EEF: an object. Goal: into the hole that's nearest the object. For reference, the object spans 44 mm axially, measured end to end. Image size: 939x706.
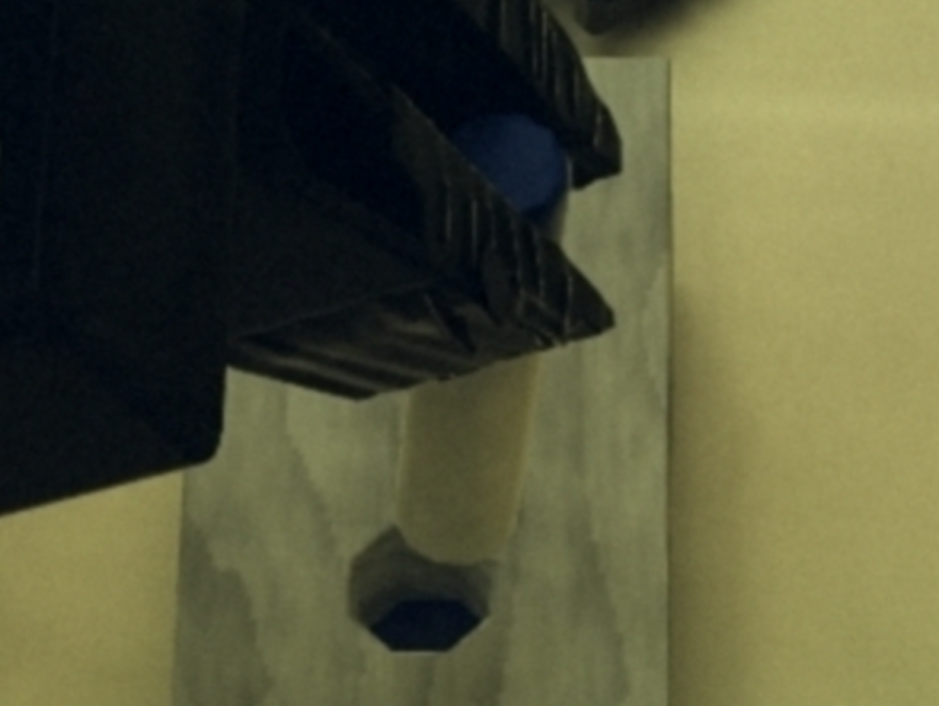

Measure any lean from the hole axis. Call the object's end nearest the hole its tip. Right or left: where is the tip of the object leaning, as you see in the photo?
left
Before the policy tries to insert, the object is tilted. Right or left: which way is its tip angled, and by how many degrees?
Left, 7 degrees
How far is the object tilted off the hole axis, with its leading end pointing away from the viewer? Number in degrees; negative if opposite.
-1
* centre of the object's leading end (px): (455, 513)
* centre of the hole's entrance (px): (421, 587)
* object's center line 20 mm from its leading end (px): (476, 363)
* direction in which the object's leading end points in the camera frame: [-0.08, 0.50, 0.87]
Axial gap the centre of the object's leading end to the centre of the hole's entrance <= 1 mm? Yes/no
no
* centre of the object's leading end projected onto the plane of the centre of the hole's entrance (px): (461, 585)
